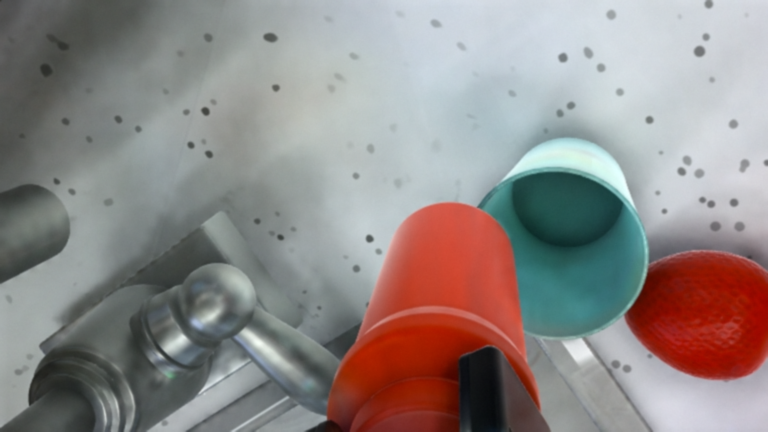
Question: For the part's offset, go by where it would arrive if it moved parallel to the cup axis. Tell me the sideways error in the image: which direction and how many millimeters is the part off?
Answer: Left, 24.3 mm
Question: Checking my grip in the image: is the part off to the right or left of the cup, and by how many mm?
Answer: Left, 24.3 mm
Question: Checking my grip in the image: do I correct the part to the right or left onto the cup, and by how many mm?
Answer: Right, 24.3 mm
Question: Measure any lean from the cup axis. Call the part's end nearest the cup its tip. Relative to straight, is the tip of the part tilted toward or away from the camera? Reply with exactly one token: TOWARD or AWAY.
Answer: TOWARD
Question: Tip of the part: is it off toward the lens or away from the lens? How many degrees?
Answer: Toward the lens, 2°
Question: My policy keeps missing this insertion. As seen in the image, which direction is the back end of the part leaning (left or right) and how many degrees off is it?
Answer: Right, 8 degrees
